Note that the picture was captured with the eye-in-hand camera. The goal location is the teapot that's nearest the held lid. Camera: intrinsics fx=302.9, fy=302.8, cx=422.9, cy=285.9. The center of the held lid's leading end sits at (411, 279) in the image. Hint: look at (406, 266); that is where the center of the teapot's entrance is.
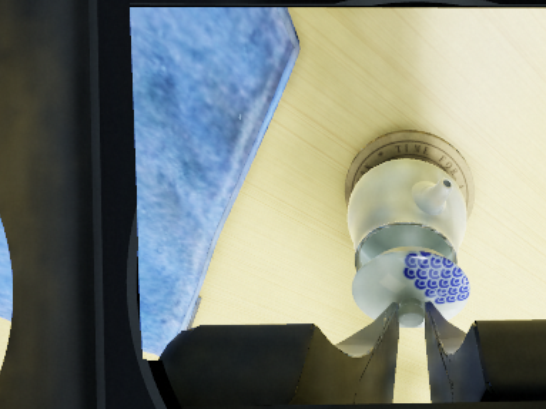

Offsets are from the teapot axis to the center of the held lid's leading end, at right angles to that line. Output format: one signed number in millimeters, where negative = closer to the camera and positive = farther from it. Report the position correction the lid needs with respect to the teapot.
3
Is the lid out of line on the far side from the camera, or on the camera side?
On the camera side, 3 mm.
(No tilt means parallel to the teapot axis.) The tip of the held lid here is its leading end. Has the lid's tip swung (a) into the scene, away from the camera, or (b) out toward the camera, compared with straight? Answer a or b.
b
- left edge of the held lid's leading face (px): (365, 278)
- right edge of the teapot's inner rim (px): (454, 267)
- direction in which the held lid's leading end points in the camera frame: [-0.01, -0.75, 0.66]
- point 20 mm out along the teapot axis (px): (405, 289)
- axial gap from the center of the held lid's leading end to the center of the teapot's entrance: 15 mm
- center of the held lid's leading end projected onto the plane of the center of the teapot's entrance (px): (411, 262)
